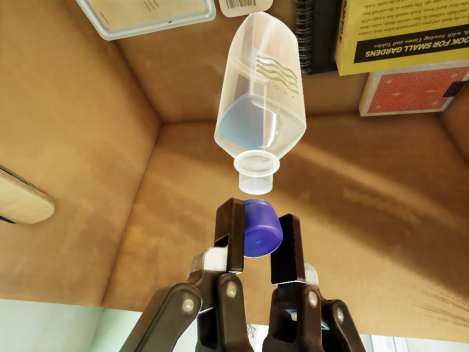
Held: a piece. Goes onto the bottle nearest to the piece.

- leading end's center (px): (250, 215)
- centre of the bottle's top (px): (255, 187)
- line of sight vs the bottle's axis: 61.4 degrees
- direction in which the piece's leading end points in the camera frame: [-0.16, -0.58, 0.80]
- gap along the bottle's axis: 21 mm
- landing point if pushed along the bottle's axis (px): (252, 187)
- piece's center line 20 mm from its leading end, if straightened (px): (248, 247)

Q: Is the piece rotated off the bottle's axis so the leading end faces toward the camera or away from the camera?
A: away

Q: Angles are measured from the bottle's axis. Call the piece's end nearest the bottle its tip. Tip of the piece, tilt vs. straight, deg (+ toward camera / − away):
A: -22.4°

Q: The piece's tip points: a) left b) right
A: a

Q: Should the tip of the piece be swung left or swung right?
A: It should be swung right.
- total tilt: 26.5 degrees
